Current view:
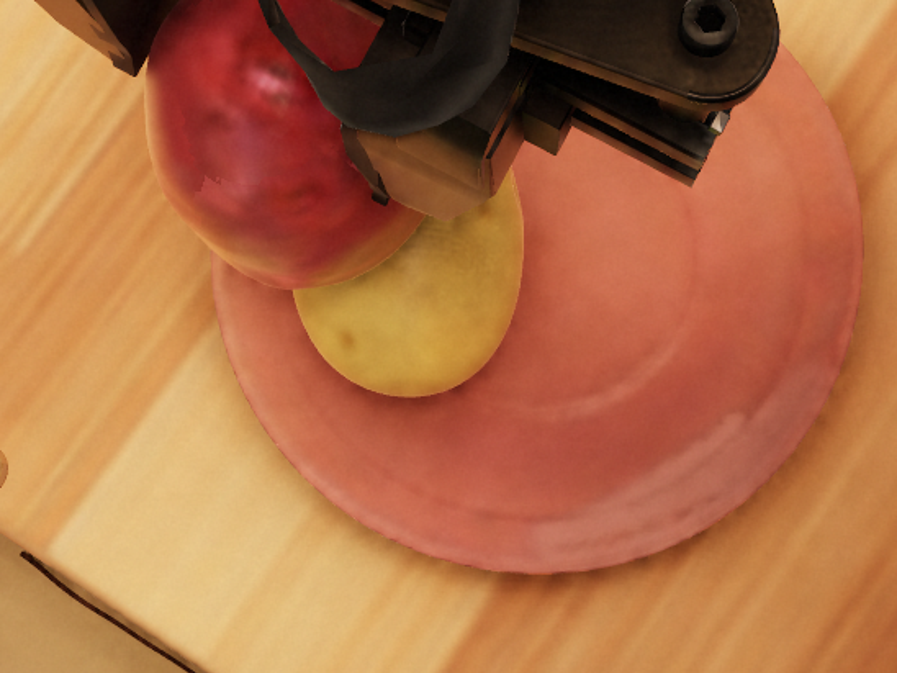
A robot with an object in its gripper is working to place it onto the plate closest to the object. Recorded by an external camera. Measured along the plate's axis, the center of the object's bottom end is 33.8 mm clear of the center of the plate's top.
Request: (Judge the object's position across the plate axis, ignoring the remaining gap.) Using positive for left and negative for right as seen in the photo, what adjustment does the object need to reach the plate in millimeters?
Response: -27.5 mm
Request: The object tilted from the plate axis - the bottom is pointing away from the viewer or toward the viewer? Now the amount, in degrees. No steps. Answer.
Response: 9° away
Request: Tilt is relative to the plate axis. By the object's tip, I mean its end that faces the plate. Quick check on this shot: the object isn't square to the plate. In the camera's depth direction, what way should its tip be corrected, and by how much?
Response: Toward the camera, 9°
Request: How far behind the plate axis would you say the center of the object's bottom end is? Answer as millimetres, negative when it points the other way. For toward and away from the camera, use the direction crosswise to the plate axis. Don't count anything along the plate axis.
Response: 12.0
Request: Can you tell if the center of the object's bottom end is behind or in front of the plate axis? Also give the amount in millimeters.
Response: 12.0 mm behind
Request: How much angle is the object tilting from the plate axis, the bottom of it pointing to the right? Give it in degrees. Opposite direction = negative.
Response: 3
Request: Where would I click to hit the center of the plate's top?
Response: [539, 250]
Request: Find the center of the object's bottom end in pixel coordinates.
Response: [316, 139]
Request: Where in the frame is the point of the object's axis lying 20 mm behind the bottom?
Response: [292, 112]
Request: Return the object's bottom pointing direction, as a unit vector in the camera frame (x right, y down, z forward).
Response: [-0.02, -0.01, 1.00]
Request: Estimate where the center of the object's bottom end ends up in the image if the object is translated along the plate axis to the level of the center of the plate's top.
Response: [343, 211]
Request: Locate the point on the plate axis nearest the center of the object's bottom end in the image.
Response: [537, 183]
